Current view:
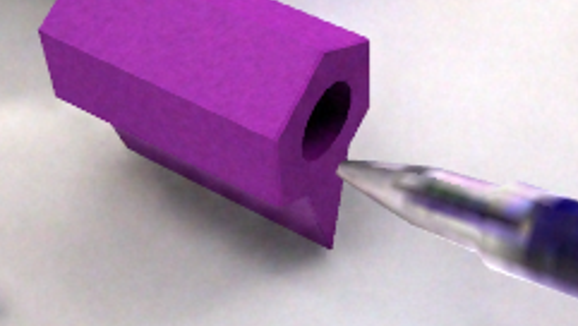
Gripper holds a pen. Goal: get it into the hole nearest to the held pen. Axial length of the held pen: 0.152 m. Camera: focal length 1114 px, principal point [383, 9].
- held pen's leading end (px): [342, 168]
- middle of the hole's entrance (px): [327, 122]
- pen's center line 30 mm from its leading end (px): [531, 233]
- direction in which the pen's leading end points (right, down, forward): [-0.84, -0.21, 0.50]
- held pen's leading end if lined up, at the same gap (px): [360, 137]
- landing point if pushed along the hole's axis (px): [308, 152]
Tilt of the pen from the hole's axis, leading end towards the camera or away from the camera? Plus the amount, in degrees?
away, 8.1°
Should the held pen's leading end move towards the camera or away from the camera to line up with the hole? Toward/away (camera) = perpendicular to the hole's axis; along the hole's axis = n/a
away
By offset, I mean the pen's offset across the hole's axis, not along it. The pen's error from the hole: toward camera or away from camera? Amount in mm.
Toward camera, 1.6 mm.
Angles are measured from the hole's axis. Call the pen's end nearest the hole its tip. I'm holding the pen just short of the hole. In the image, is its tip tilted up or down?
Down
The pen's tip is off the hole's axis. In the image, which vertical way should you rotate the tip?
Up
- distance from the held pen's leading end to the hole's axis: 5.4 mm
